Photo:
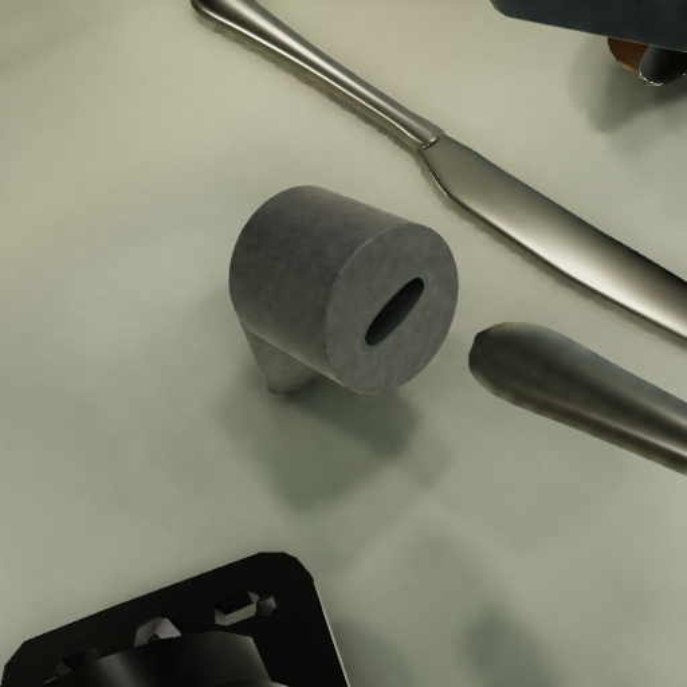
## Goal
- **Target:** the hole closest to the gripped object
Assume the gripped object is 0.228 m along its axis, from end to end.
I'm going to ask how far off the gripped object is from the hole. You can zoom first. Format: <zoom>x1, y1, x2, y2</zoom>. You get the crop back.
<zoom>287, 150, 687, 550</zoom>
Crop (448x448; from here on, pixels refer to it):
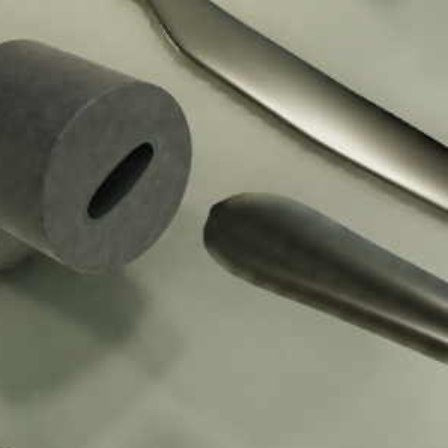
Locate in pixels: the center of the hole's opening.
(120, 180)
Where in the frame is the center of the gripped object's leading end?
(215, 214)
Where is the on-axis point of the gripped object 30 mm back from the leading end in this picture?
(352, 277)
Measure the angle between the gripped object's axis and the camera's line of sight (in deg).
51°
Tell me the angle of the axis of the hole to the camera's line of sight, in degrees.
47°
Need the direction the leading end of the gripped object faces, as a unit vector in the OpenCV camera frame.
[-0.61, -0.33, 0.72]
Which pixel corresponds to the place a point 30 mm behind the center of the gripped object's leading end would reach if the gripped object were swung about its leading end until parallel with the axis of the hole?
(353, 279)
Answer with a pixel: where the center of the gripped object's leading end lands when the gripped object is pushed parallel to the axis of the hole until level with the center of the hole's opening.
(110, 165)
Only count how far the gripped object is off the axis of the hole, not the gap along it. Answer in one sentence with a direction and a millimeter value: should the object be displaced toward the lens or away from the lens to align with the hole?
It should be displaced 4.3 mm away from the lens.
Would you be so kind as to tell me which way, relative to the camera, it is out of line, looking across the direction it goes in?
Toward the camera
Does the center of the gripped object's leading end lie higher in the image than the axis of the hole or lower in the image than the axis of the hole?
higher
